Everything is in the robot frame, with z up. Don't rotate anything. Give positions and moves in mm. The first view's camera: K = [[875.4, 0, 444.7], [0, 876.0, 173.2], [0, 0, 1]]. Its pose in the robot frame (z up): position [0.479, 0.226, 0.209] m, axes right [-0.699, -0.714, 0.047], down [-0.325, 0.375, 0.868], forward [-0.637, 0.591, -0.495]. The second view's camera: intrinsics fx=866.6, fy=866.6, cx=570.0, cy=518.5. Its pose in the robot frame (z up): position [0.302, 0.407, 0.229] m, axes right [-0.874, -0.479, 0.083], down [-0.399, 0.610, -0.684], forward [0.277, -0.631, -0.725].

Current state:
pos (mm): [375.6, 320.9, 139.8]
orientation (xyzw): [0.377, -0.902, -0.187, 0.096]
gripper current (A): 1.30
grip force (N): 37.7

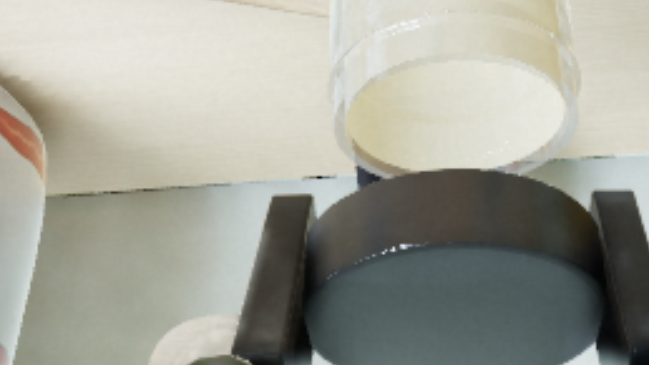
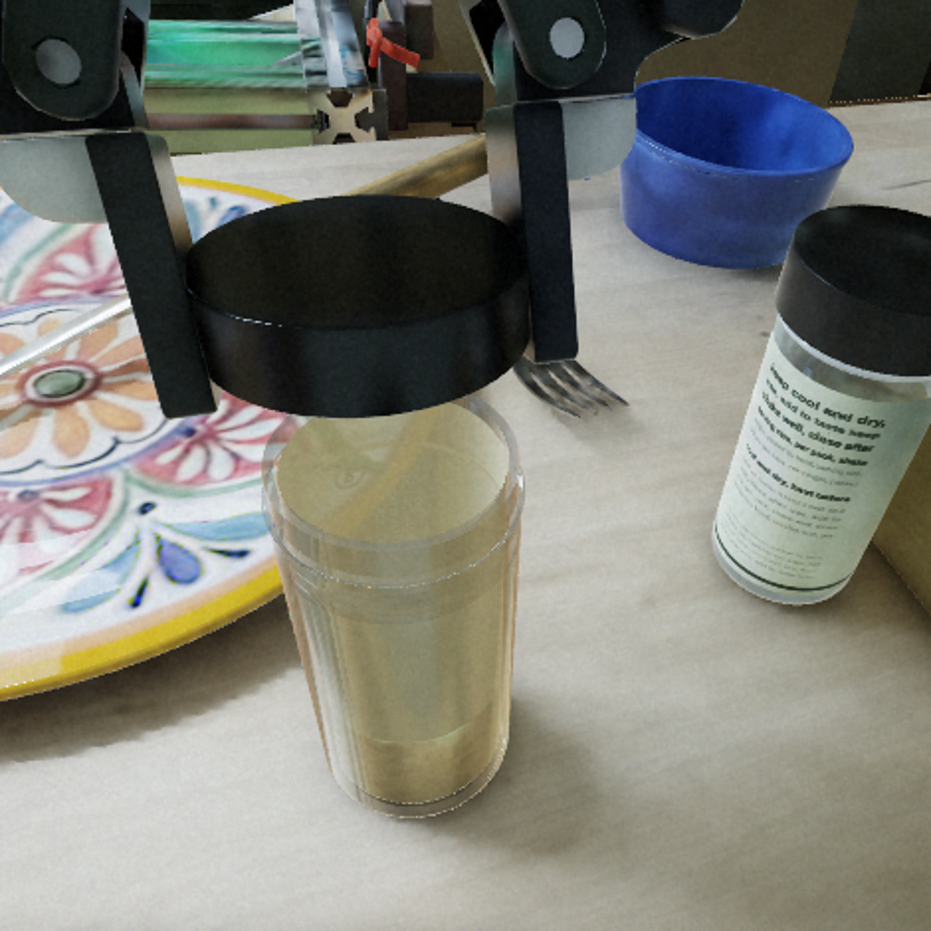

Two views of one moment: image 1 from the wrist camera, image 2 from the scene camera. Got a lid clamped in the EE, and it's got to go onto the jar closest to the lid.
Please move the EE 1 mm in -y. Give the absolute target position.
[375.6, 319.9, 139.8]
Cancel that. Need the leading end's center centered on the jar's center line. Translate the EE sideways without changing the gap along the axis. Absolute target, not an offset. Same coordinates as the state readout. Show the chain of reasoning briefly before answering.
Now at [375.6, 320.9, 139.8]
Move by [-1.8, -1.2, 0.0]
x: 375.6 - 1.8 = 373.8
y: 320.9 - 1.2 = 319.7
z: 139.8 + 0.0 = 139.8
Final answer: [373.8, 319.7, 139.8]
